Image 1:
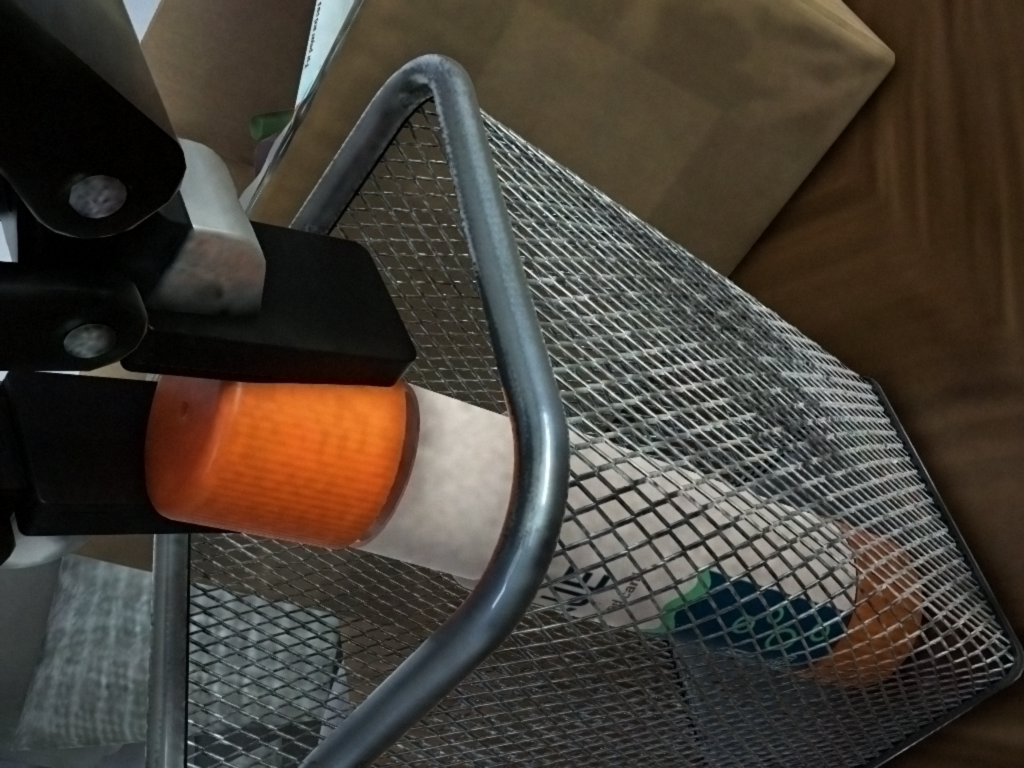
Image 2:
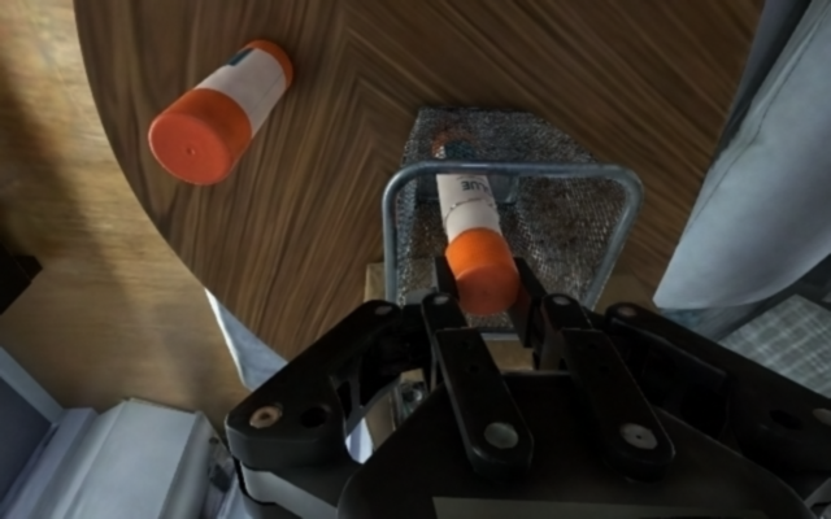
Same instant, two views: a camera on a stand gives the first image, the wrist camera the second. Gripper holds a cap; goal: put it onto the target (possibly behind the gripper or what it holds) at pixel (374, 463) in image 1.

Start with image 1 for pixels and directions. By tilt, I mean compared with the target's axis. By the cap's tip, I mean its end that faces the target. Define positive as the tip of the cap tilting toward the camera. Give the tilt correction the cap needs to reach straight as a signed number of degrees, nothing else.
4
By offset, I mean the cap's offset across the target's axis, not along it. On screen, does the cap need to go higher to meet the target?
No
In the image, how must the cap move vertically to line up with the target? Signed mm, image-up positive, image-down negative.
-1 mm
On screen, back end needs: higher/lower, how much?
Higher, 3°
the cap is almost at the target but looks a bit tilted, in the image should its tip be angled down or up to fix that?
its tip should be angled down.
